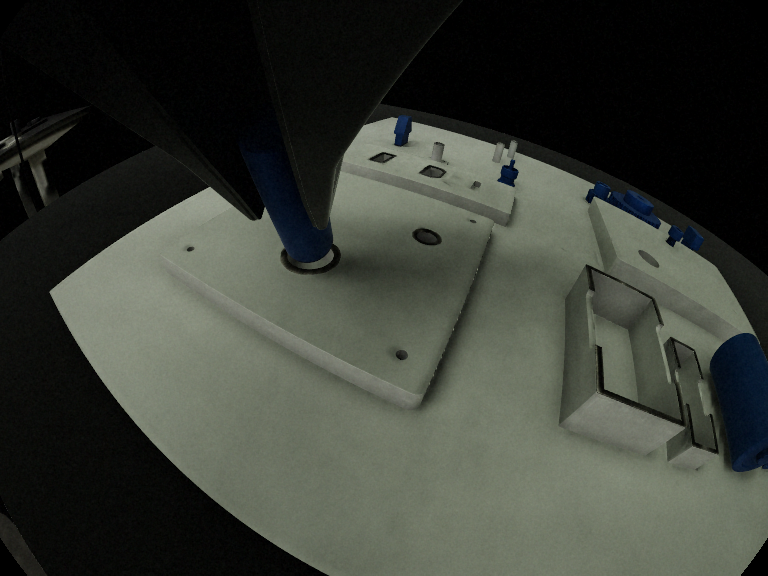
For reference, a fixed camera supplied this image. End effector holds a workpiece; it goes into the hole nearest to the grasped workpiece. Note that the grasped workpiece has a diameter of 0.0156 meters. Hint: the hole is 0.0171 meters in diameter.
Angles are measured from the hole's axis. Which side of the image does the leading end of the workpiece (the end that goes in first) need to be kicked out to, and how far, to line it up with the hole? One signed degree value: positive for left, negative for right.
7.9°

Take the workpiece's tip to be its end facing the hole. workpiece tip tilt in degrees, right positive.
7.9

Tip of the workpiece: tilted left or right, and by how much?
Right by 7.9°

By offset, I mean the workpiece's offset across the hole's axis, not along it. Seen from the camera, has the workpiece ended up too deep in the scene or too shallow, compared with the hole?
Too shallow

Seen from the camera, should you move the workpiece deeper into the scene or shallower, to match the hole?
Deeper

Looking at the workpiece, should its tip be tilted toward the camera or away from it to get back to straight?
toward
